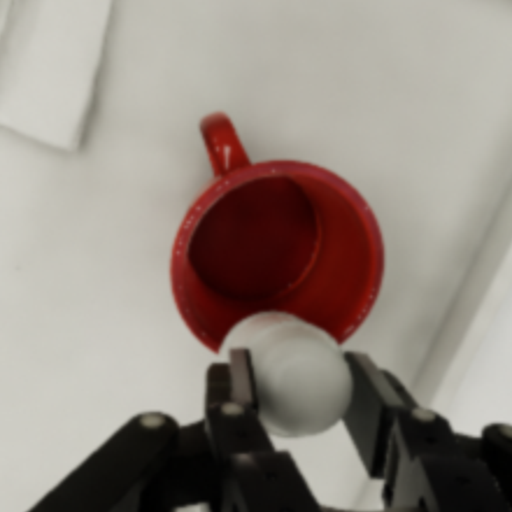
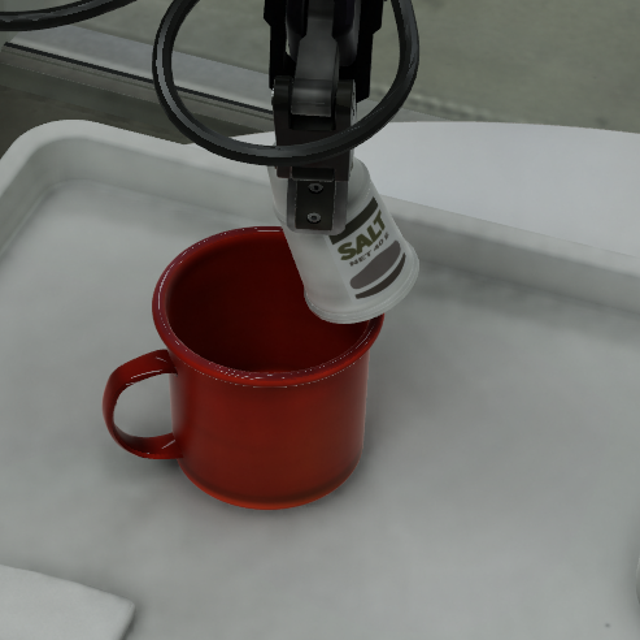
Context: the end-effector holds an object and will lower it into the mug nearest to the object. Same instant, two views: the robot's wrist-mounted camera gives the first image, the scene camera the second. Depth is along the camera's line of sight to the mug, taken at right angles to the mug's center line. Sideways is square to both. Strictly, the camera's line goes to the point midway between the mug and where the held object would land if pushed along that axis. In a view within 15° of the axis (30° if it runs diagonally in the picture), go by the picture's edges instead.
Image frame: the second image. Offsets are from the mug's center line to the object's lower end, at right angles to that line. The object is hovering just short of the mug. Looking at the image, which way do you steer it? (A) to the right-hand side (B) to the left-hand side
B

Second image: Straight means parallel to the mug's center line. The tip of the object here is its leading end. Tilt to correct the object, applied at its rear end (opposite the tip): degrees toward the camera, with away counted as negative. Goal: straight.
-1.7°

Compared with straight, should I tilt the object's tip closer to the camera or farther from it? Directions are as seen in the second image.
Closer to the camera.

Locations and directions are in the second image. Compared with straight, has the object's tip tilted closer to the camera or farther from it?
Farther from the camera.

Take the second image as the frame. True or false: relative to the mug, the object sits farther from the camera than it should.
False

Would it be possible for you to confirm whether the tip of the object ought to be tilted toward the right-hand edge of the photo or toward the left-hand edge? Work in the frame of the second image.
It ought to be tilted toward the left-hand edge.
